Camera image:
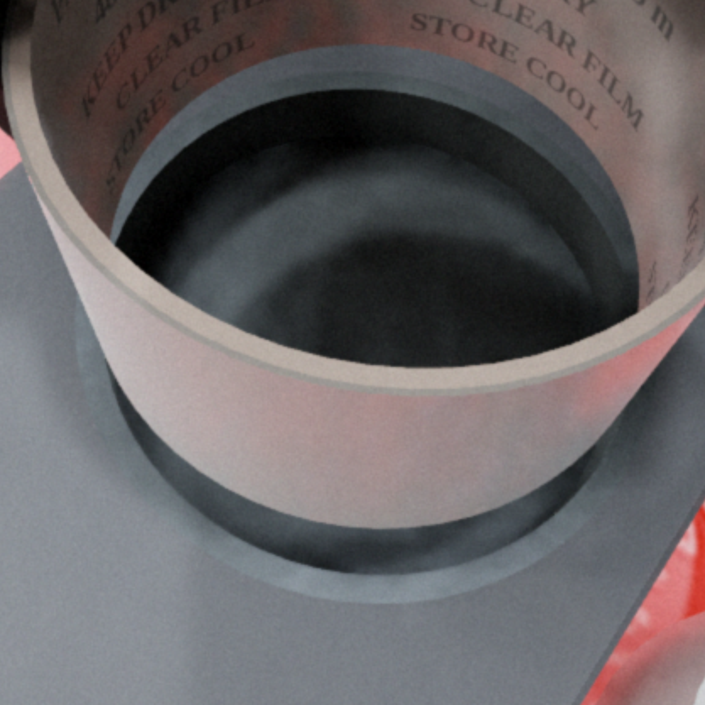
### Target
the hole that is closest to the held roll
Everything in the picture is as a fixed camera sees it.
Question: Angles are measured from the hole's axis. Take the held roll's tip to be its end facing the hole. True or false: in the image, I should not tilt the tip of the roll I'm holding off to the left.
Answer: False
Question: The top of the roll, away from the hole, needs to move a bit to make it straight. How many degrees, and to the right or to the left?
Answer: 3° to the right
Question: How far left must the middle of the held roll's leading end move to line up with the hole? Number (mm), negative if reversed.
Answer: -1.7
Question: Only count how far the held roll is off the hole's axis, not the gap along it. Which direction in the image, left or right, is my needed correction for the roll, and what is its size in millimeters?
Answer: Right, 1.7 mm
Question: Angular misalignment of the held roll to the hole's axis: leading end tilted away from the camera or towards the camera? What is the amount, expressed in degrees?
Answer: towards, 1°
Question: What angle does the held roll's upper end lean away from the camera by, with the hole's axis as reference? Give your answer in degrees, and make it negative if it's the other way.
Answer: 1
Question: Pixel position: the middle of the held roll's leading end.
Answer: x=380, y=249
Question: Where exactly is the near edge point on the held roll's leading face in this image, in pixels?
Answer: x=312, y=520
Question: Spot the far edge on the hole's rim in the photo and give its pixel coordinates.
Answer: x=428, y=98
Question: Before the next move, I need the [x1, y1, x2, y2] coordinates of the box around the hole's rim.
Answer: [101, 88, 634, 574]
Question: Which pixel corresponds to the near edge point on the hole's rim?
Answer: x=313, y=567
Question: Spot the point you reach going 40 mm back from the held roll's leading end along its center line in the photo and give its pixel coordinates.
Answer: x=405, y=65
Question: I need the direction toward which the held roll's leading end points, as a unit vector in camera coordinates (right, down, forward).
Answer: [-0.10, 0.44, 0.89]
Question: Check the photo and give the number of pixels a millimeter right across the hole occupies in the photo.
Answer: 6.2
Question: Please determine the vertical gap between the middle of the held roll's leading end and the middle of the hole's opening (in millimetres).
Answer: 17.8 mm
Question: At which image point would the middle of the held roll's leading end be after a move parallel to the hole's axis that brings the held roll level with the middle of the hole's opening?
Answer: x=367, y=302
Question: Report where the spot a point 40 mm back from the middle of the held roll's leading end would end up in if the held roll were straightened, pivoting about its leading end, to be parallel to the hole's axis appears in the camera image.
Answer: x=421, y=73
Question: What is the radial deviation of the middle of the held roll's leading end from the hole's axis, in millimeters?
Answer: 1.7 mm
